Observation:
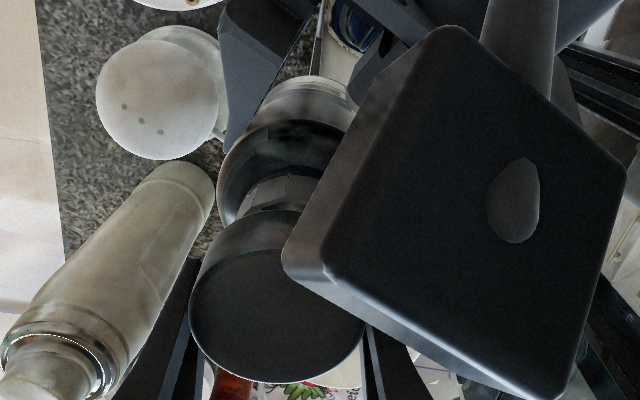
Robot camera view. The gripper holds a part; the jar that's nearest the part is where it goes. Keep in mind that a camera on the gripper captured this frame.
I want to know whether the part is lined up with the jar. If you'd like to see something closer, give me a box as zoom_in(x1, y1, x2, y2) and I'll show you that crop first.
zoom_in(170, 140, 430, 400)
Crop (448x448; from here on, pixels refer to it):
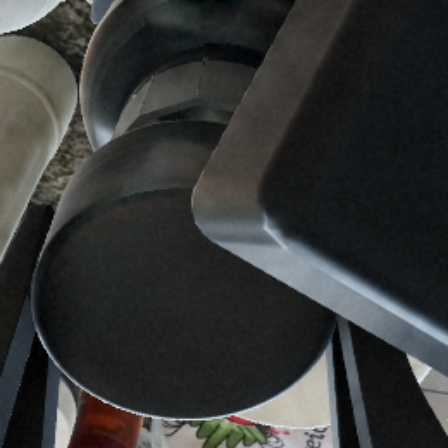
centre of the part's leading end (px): (193, 234)
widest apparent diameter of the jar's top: 222 px
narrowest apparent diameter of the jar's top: 180 px
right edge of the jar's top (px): (320, 214)
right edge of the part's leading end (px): (325, 248)
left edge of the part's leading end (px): (56, 219)
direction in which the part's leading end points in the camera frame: [-0.03, -0.46, 0.89]
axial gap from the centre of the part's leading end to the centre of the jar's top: 9 mm
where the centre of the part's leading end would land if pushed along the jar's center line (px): (198, 205)
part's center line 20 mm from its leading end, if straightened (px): (179, 317)
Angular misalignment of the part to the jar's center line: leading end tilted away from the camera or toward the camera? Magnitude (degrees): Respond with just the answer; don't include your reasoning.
away, 1.1 deg
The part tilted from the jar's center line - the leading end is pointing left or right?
left
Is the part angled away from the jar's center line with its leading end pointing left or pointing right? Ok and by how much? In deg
left, 3.3 deg
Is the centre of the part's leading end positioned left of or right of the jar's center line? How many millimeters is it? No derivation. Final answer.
left, 2 mm
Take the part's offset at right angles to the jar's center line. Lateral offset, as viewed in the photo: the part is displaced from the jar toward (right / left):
Left
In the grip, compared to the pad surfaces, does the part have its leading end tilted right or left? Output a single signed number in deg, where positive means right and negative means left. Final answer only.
-0.4
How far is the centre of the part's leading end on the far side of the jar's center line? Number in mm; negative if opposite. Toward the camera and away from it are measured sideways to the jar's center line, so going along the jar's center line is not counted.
2
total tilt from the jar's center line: 3.4 deg
